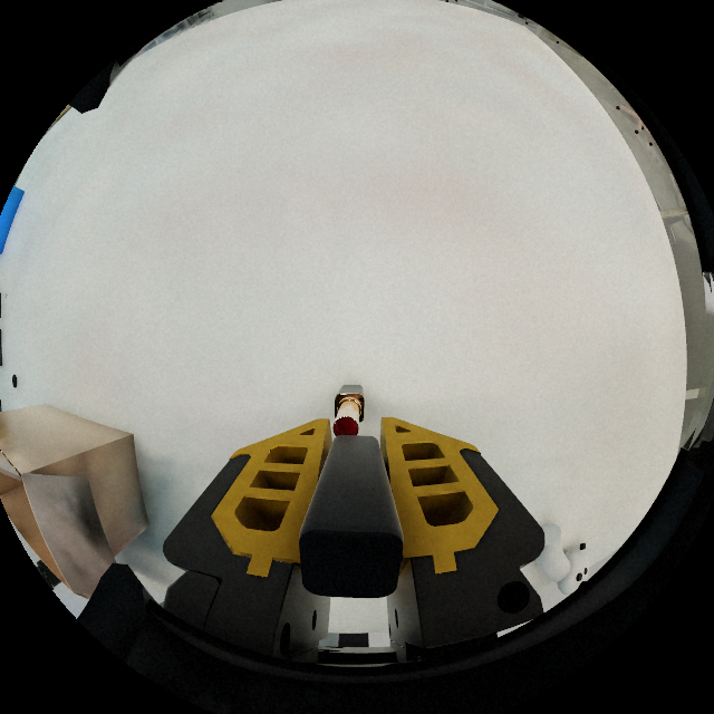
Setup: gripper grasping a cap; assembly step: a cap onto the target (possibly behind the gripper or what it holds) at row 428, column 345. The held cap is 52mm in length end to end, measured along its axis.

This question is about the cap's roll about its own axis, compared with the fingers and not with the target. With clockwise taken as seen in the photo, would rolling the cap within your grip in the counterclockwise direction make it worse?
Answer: No
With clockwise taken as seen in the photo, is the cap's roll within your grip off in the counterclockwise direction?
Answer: No
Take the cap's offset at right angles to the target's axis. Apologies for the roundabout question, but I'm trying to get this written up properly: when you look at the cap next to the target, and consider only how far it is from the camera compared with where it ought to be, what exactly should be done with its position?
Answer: Move it closer to the camera
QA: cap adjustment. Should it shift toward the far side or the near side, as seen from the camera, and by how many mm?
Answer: Near side, 6.7 mm
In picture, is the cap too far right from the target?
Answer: Yes
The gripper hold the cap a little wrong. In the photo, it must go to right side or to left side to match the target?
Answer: Left side
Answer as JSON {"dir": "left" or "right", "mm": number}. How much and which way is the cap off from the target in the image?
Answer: {"dir": "right", "mm": 4.1}
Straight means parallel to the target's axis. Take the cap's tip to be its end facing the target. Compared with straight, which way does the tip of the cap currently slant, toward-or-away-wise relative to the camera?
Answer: Away from the camera
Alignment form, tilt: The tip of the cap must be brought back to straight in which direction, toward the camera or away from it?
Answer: The tip must be brought back 2° toward the camera.
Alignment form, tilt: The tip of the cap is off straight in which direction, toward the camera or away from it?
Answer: The tip is off straight by 2° away from the camera.
